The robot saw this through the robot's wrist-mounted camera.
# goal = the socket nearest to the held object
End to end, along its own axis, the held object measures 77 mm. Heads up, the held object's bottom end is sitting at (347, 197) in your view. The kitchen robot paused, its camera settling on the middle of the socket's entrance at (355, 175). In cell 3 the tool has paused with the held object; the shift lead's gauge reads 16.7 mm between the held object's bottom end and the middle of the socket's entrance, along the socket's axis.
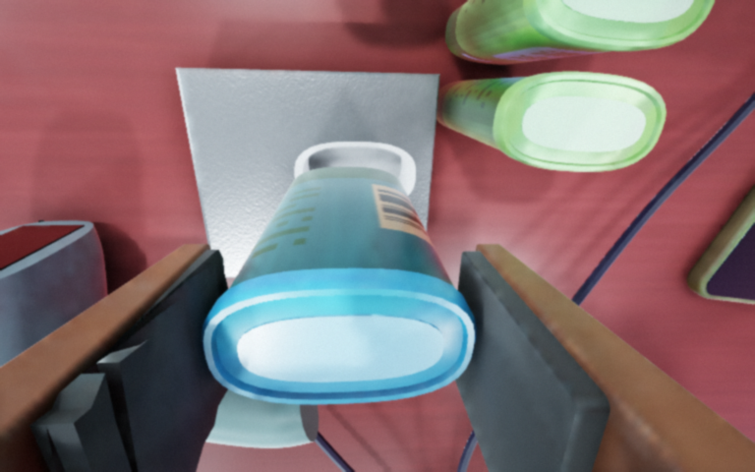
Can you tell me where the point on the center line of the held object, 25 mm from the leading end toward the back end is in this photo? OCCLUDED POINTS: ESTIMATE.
(346, 223)

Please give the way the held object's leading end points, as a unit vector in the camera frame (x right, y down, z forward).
[-0.07, -0.39, 0.92]

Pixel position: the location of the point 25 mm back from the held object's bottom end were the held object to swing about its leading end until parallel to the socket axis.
(346, 223)

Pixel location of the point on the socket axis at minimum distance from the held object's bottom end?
(356, 187)

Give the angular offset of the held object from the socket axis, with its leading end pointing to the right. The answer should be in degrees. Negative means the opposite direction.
0

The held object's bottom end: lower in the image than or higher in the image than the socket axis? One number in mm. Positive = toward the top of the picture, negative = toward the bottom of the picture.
-3.3

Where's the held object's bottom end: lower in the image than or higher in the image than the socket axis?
Lower

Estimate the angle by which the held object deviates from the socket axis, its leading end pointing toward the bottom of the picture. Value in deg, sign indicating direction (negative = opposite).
0
